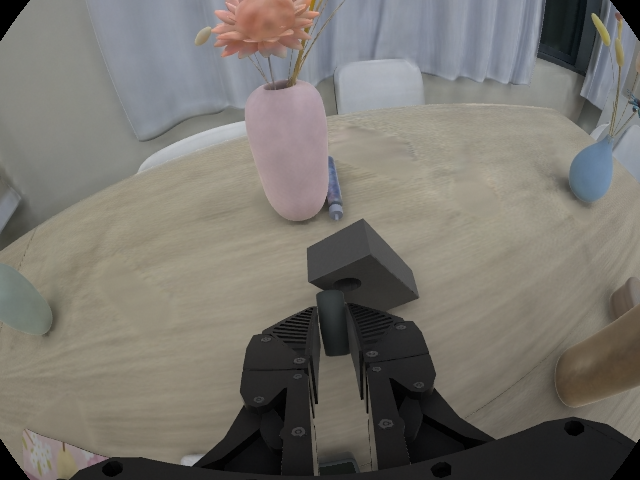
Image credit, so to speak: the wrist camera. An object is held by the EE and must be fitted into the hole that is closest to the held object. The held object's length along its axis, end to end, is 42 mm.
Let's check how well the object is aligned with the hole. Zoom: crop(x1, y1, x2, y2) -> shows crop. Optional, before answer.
crop(250, 240, 390, 380)
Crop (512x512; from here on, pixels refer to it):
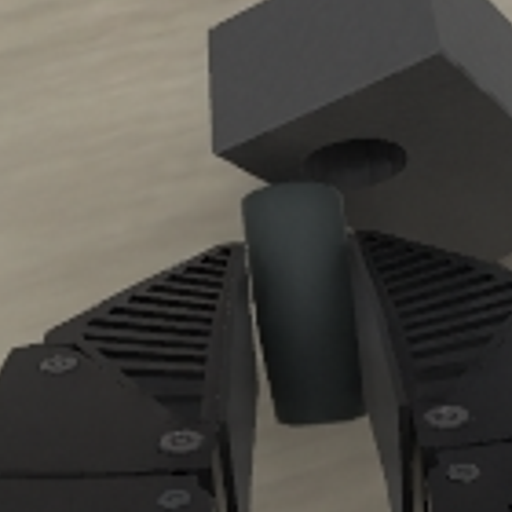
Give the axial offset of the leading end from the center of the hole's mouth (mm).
3.2 mm
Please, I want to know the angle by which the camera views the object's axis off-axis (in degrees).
74°
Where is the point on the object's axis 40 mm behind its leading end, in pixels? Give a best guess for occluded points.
(309, 415)
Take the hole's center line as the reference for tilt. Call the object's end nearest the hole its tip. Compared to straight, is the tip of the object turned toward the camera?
Yes
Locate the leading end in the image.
(290, 194)
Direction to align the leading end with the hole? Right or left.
right
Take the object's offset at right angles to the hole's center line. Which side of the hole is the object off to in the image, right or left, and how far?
Left, 12.0 mm
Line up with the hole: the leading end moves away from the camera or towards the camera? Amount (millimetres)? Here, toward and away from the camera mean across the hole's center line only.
towards, 2.4 mm
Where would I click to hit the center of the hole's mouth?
(354, 165)
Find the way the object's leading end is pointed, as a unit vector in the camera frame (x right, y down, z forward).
[-0.07, -0.88, 0.46]
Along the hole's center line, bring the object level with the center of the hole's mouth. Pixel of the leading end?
(289, 178)
